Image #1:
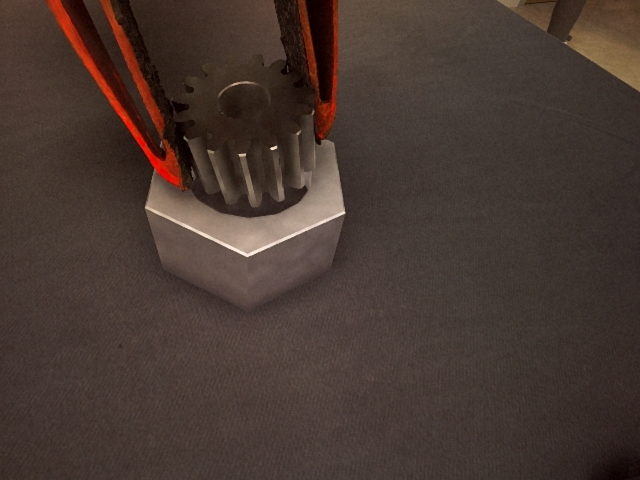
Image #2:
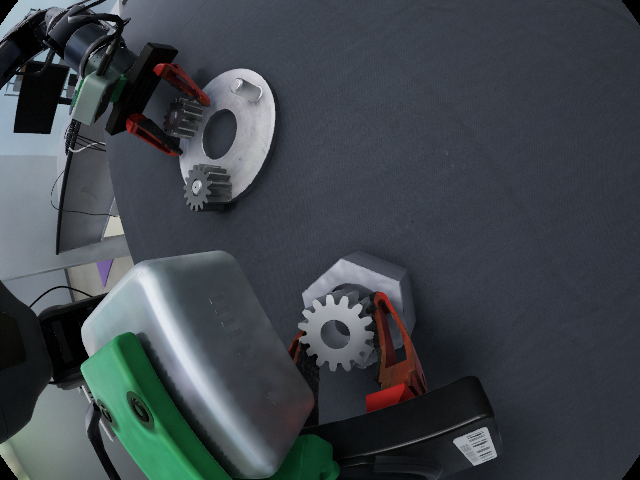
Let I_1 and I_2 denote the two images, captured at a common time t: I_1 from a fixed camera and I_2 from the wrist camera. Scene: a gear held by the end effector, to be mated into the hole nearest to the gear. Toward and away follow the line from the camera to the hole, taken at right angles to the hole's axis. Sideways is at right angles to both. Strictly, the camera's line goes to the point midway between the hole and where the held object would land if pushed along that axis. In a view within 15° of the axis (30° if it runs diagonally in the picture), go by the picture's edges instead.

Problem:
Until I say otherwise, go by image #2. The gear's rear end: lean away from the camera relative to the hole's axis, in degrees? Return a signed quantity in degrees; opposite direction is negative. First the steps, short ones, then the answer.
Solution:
If it were straight, the gear would be seen about 31° from end-on
It's seen about 20° from end-on
Its rear end leans 31 - 20 = 11° toward the camera, so its leading end points away from the camera
Answer: -11
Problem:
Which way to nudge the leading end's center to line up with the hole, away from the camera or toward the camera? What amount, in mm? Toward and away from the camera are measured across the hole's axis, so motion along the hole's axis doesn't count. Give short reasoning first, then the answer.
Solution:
Image #2: leading end at (347, 323), hole at (352, 317)
Image #1: leading end at (255, 157), hole at (250, 170)
Let g be the gap along the axis, d the offset away from image #2's camera, and s the offset to the right in image #2
s ≈ 0.2 mm
In image #2 it looks 4.5 mm out along the axis: 0.49 g + 0.87 d = 4.5
In image #1 it looks 4.5 mm out along the axis: 0.74 g + 0.41 d + 0.53 s = 4.5
Solving: g = 4.5 mm, d = 2.7 mm
Answer: 2.7 mm toward
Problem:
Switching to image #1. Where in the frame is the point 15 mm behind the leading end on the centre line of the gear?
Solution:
(248, 125)
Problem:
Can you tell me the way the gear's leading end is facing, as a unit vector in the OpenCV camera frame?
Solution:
[0.00, 0.49, 0.87]
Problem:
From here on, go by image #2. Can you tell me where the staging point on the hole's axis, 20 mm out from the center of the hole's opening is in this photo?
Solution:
(339, 330)
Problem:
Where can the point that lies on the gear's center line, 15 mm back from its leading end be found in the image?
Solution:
(340, 329)
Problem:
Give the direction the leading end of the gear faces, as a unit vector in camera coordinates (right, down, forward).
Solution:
[0.34, 0.07, 0.94]
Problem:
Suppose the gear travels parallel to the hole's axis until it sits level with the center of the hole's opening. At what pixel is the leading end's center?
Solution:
(350, 320)
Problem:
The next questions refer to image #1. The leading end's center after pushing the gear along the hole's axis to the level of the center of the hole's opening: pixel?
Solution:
(255, 167)
